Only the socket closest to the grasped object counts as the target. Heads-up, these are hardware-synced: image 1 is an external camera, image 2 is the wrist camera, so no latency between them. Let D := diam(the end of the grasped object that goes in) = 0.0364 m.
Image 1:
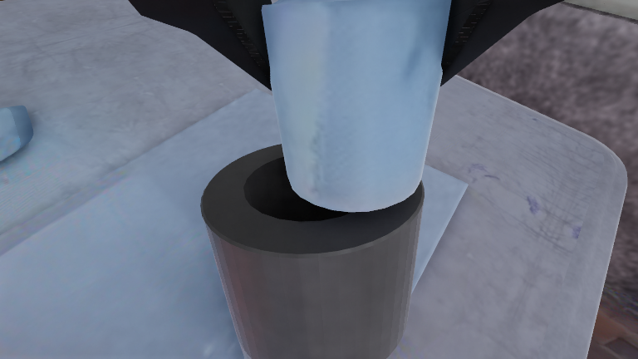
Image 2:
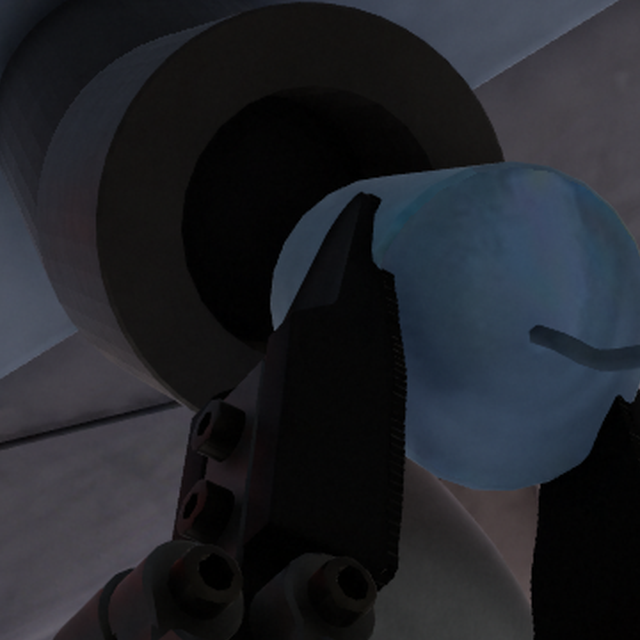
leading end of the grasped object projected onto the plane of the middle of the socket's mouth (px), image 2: (370, 295)
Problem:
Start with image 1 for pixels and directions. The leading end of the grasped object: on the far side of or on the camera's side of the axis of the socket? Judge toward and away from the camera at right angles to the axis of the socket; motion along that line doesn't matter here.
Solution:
camera's side
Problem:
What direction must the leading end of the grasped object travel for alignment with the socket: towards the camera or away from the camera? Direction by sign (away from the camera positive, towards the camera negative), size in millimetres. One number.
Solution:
+6.2
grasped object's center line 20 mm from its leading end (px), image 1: (353, 102)
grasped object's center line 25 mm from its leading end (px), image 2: (457, 315)
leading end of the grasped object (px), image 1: (353, 178)
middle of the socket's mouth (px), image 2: (317, 225)
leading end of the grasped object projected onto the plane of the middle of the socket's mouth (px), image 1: (352, 190)
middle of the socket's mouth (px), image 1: (312, 180)
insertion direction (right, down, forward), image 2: [-0.38, -0.09, 0.92]
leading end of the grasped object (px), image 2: (380, 297)
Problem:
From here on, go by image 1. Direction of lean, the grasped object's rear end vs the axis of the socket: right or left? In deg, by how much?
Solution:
0°
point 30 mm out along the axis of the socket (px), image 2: (401, 236)
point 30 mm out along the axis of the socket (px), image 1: (304, 70)
